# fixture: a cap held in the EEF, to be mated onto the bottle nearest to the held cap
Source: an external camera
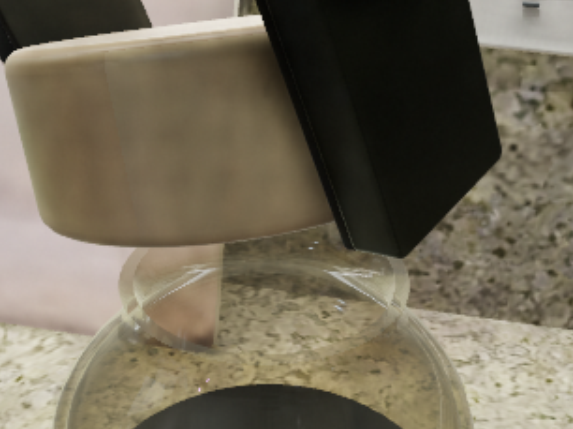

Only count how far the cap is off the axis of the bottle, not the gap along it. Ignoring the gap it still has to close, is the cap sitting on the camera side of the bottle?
Yes

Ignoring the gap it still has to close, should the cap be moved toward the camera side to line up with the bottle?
No

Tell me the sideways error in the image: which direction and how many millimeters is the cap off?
Left, 3 mm

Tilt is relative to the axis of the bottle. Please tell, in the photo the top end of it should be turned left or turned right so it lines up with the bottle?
right

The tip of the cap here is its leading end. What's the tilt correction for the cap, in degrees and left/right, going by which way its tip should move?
7° left

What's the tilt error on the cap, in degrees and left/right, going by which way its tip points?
7° right

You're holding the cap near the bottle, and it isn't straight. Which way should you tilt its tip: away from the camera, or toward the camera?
away

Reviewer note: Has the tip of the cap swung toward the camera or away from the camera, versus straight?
The tip has swung 12° toward the camera.
